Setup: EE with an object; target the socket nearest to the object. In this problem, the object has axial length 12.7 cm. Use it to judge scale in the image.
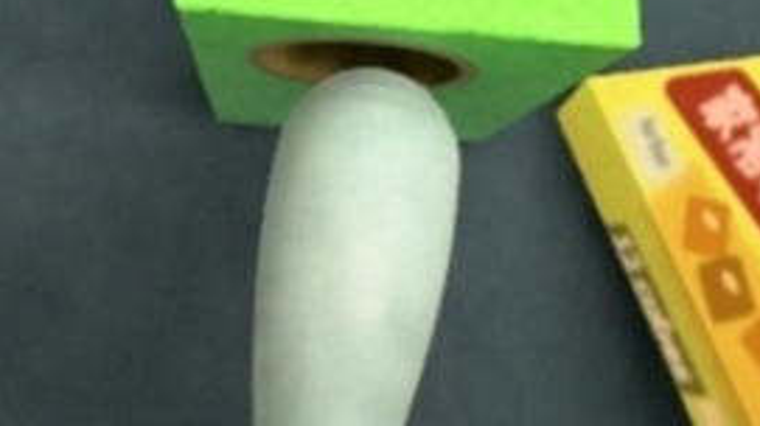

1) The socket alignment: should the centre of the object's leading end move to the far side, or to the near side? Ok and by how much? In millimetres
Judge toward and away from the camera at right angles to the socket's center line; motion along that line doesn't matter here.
Hard to tell from this view: somewhere between 5.0 mm to the near side and 5.0 mm to the far side. A closer look or another angle would help.
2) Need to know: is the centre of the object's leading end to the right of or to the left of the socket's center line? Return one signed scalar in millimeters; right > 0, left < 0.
3.5
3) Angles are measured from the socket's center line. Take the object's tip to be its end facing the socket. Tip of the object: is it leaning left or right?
Right.
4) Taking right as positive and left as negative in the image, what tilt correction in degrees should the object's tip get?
-6°
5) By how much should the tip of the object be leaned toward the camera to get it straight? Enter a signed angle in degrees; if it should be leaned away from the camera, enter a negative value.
8°
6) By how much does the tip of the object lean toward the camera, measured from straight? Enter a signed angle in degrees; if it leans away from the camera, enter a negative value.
-8°
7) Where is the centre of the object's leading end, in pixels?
(381, 72)
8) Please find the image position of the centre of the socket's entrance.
(362, 67)
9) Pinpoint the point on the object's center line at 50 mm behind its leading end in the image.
(333, 379)
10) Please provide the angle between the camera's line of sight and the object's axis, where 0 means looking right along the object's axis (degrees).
69 degrees
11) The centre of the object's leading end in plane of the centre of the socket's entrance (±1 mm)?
yes
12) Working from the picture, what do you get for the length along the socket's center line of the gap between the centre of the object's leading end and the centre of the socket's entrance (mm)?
0.7 mm
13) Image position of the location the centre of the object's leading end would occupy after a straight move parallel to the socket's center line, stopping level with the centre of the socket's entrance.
(381, 69)
